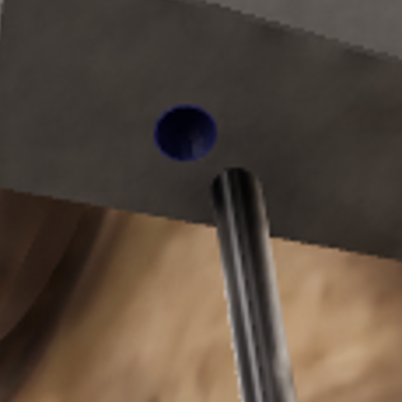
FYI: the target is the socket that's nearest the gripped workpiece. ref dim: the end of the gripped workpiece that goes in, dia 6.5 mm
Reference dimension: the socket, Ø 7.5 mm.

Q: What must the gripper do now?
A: Swing the gripped workpiece's back end 3° to the right, pivoting on its leading end. Shift the gripped workpiece 4.8 mm to the left and 4.2 mm nearer to the camera. Then slide it straight in.
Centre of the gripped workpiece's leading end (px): [234, 183]
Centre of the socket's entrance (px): [185, 134]
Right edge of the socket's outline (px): [214, 127]
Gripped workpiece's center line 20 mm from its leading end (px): [254, 308]
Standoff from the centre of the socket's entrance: 5.4 mm
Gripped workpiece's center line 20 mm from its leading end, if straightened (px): [262, 304]
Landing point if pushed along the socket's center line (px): [228, 153]
